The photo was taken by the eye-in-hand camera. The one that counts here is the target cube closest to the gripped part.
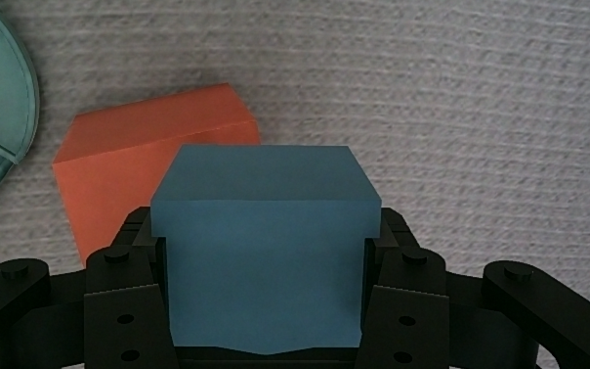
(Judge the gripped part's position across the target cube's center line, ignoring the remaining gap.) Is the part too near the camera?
Yes
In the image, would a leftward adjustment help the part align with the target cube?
Yes
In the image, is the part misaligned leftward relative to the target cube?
No
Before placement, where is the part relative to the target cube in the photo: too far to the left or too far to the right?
It's too far to the right.
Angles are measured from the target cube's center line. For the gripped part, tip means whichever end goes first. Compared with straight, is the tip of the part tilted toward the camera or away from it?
The tip is tilted 6° away from the camera.
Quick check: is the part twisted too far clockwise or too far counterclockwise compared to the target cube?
clockwise
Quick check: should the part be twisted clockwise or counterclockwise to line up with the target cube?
counterclockwise
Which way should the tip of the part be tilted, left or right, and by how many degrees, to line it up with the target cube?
Left, 10 degrees
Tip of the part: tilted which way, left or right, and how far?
10° to the right
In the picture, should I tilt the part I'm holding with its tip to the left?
Yes
